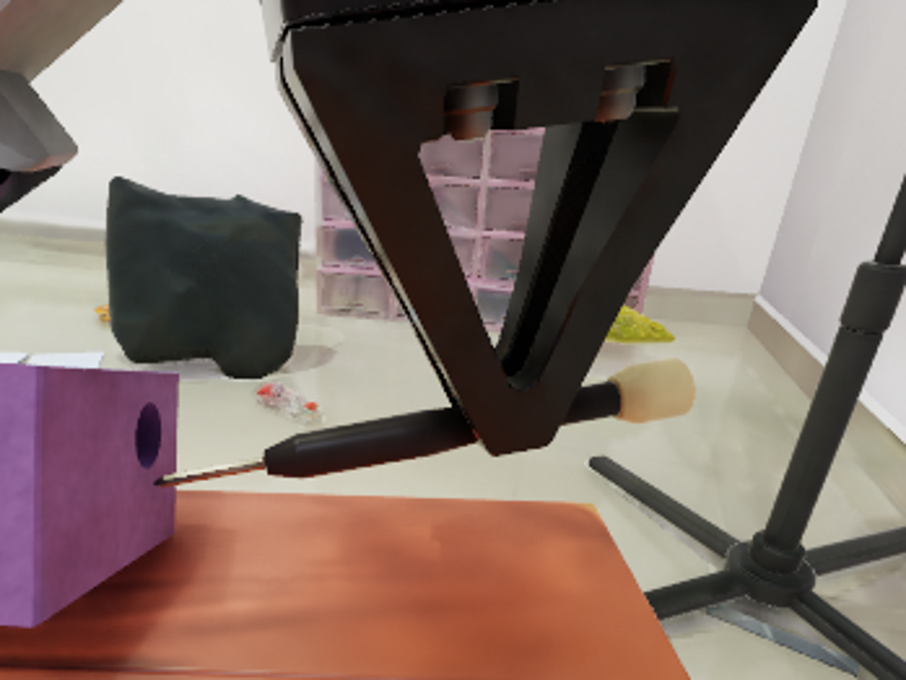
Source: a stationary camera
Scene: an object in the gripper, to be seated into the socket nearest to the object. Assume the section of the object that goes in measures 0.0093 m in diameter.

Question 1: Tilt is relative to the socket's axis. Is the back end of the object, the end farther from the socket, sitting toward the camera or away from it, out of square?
Away from it
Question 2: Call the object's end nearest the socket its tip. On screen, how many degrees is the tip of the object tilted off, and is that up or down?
14°, down
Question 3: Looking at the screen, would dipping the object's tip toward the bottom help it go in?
No
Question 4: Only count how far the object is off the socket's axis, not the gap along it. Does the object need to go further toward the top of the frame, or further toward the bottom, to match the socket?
Further toward the top
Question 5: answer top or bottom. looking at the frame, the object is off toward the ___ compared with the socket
bottom
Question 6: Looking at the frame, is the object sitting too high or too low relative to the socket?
Too low
